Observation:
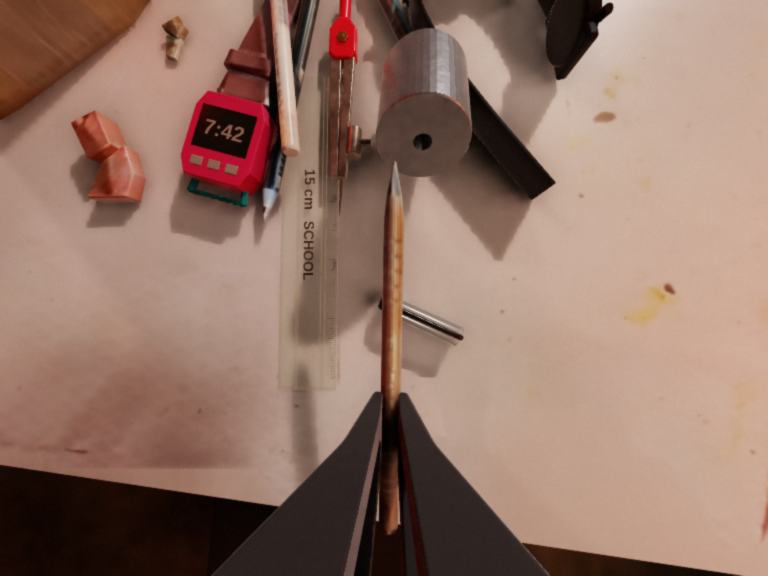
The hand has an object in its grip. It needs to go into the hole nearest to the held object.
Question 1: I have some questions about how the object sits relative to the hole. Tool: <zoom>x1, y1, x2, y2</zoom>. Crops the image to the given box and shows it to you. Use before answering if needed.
<zoom>290, 40, 500, 250</zoom>
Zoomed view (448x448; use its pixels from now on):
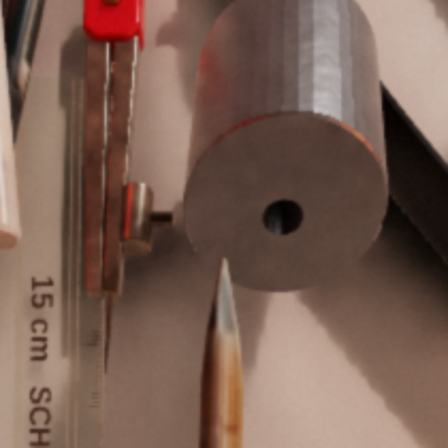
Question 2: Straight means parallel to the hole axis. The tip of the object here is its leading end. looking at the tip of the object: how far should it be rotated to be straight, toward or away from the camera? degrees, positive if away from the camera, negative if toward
+26.0°
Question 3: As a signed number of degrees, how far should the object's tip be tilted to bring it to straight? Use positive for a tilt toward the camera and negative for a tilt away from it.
-26.0°
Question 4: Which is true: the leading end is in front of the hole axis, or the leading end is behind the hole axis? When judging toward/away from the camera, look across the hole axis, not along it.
In front
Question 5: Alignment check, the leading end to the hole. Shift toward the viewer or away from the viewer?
Away
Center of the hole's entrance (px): (282, 217)
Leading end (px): (223, 259)
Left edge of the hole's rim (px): (262, 217)
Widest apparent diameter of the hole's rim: 41 px
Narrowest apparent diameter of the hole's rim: 35 px
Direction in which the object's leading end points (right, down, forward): [0.02, -1.00, -0.07]
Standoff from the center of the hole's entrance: 15.1 mm
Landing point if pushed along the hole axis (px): (228, 194)
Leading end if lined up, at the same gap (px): (281, 282)
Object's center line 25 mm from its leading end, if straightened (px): (214, 386)
